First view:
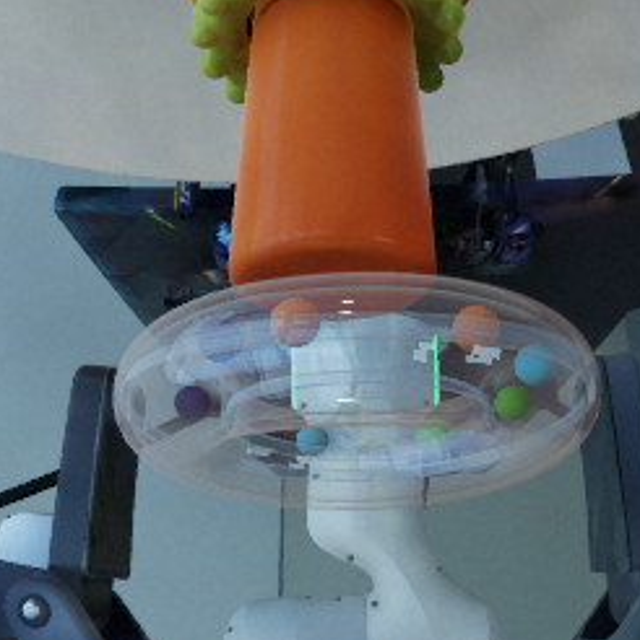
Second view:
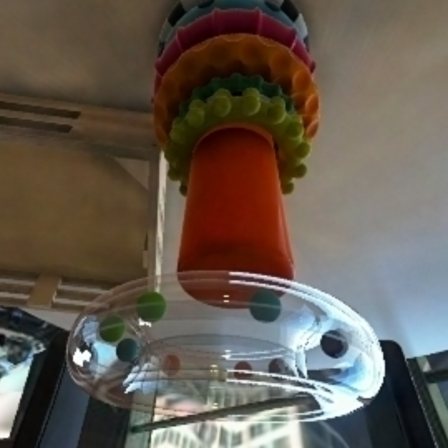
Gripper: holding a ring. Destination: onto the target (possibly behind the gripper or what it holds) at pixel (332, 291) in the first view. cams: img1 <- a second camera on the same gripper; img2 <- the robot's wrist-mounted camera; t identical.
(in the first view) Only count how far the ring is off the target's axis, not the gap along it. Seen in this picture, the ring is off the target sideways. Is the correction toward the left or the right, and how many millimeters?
Toward the left, 5 mm
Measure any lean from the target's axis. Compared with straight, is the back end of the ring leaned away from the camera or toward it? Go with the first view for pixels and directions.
Toward the camera
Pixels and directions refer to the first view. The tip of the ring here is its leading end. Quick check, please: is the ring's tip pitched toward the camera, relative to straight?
No
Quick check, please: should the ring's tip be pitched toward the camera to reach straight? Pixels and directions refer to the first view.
Yes
